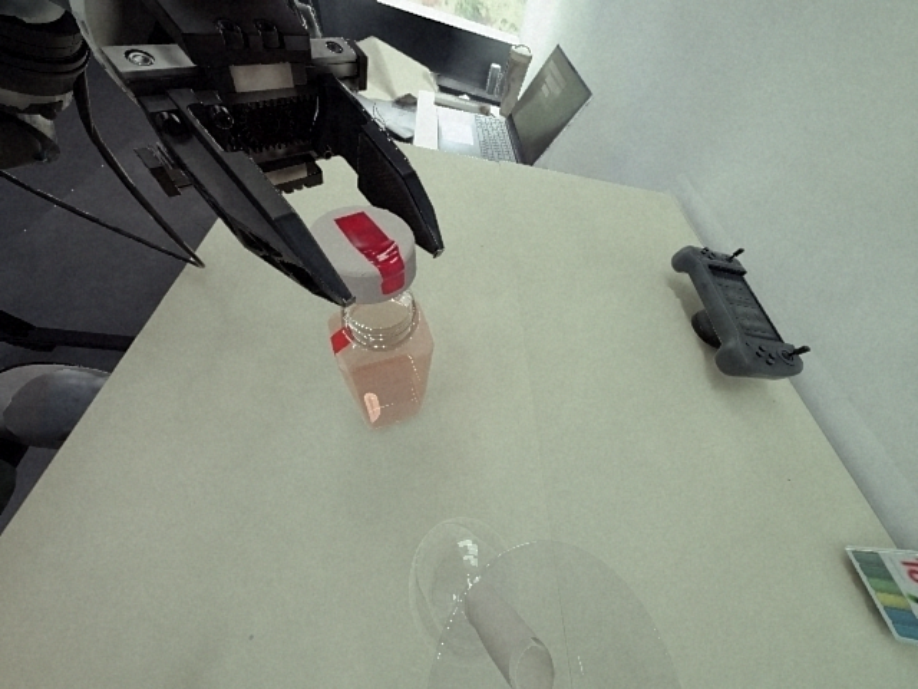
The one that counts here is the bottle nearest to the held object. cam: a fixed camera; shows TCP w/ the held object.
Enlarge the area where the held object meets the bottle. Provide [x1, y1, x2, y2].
[280, 200, 430, 350]
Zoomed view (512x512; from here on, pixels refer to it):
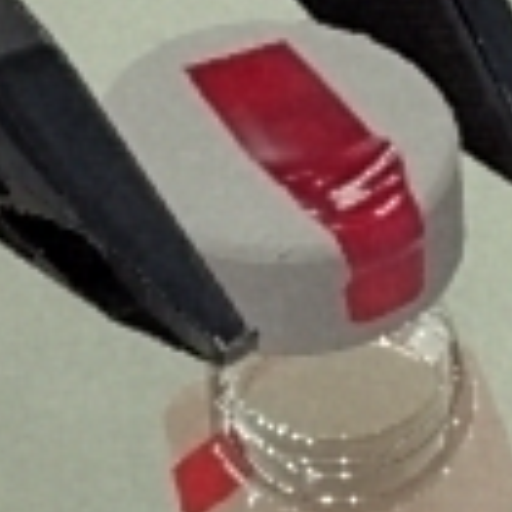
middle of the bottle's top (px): (337, 341)
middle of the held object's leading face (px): (298, 225)
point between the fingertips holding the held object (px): (390, 266)
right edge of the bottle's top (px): (459, 332)
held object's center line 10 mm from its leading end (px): (288, 159)
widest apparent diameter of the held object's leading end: 347 px
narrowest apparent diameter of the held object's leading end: 242 px
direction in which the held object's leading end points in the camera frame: [-0.17, 0.50, 0.85]
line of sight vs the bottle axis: 38 degrees
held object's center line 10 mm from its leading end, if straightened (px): (288, 160)
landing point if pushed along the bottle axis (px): (316, 348)
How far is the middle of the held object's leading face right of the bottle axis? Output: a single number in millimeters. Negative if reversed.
-3.1
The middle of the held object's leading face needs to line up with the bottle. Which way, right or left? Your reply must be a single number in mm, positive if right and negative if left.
3.1
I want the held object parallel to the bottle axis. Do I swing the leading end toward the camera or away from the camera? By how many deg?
away, 1 degree
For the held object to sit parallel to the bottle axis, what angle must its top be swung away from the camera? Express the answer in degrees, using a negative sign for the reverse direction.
-1
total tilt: 1 degree
